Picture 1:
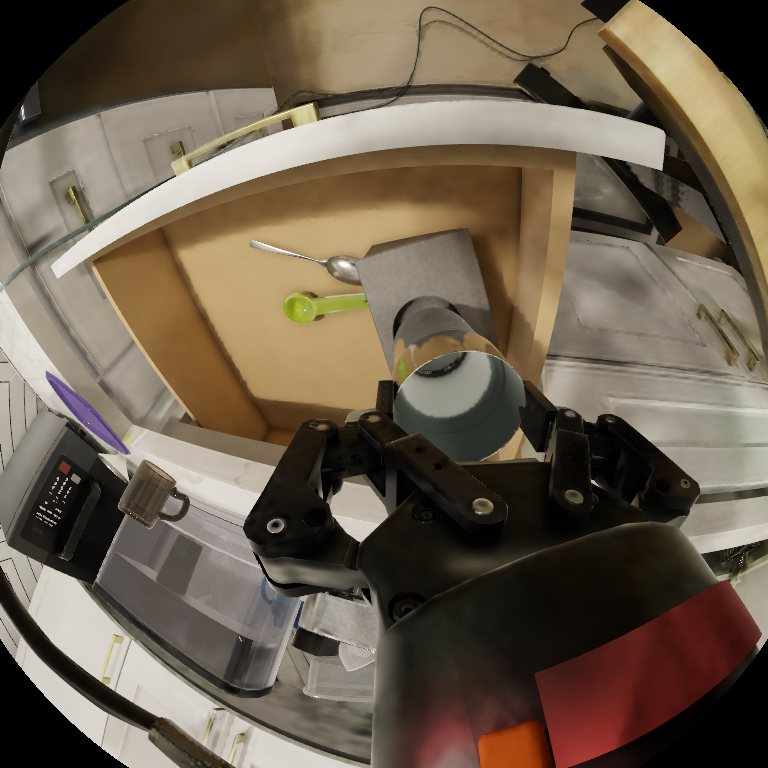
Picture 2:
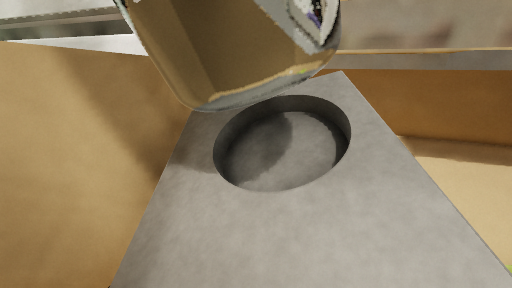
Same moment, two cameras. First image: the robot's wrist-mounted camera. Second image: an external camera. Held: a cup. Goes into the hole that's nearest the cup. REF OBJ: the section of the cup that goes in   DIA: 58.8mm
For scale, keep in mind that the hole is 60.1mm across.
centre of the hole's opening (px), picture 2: (275, 132)
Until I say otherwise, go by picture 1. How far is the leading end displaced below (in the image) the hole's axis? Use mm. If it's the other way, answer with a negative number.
+3.4
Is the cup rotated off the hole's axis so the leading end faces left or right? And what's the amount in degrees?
left, 6 degrees
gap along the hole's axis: 23.4 mm
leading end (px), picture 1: (432, 342)
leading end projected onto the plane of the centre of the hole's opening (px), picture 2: (272, 127)
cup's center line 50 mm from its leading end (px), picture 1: (444, 372)
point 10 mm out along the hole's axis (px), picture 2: (270, 114)
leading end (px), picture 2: (258, 80)
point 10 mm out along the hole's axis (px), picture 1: (429, 334)
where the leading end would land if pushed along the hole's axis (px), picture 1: (431, 336)
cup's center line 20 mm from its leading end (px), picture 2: (238, 20)
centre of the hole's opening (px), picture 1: (428, 332)
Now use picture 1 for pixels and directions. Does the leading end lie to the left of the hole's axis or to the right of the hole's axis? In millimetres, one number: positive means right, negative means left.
+2.0
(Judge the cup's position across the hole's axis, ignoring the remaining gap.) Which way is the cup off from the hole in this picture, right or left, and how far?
Right, 2.0 mm
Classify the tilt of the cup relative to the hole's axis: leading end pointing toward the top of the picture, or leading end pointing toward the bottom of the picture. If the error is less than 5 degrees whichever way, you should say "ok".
up
